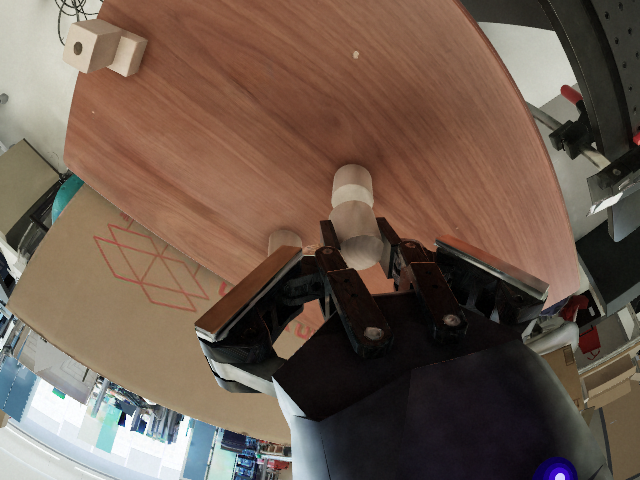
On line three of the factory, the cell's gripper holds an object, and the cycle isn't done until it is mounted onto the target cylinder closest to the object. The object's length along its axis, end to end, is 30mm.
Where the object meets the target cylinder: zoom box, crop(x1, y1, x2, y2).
crop(310, 160, 430, 280)
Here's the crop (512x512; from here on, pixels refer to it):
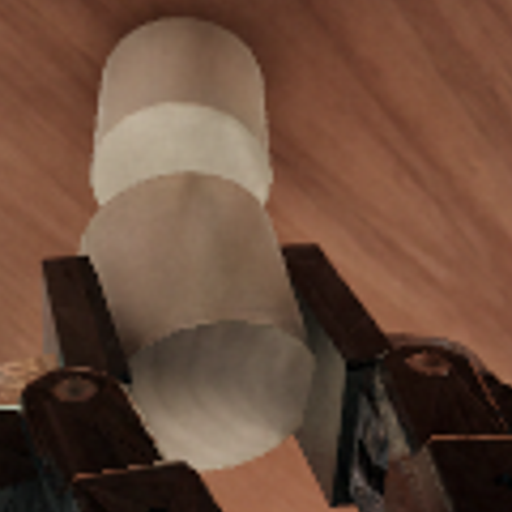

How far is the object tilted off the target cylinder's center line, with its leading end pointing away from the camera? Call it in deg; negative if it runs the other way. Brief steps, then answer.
Leading end at (176, 249)
20 mm back along its center line: (201, 345)
If it were straight, that would be at (174, 343)
The difference has a component of 3.1 px away from the camera
At about 5.47 px/mm, that's 3.1 / 5.47 = 0.6 mm
Its rear end leans asin(0.6 / 20) = 2° that way, so its leading end points toward the camera
So: -2

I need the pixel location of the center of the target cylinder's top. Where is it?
(181, 181)

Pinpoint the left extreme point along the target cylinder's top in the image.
(90, 179)

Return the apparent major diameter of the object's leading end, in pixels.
196

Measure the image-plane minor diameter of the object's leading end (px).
146

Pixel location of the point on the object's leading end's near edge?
(178, 170)

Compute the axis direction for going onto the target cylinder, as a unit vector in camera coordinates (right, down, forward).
[0.10, -0.68, 0.72]

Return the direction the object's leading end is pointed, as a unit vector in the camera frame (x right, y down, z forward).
[-0.09, -0.70, 0.71]

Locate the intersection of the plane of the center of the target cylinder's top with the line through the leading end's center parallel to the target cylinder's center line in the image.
(177, 171)

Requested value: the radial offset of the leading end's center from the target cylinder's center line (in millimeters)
2.0
